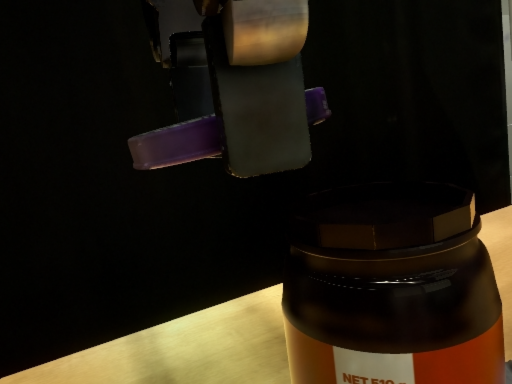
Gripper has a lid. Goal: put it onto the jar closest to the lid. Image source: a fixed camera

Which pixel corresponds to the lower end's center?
(233, 140)
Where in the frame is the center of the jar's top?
(373, 199)
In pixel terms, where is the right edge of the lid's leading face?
(331, 114)
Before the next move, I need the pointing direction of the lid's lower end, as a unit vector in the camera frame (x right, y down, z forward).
[0.26, 0.94, 0.21]
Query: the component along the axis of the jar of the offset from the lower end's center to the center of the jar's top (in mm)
26
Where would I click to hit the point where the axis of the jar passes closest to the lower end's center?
(366, 121)
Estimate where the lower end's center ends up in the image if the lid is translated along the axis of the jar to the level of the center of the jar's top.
(244, 214)
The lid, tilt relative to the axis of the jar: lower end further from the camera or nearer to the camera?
Further
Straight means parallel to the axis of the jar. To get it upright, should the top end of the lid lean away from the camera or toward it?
away
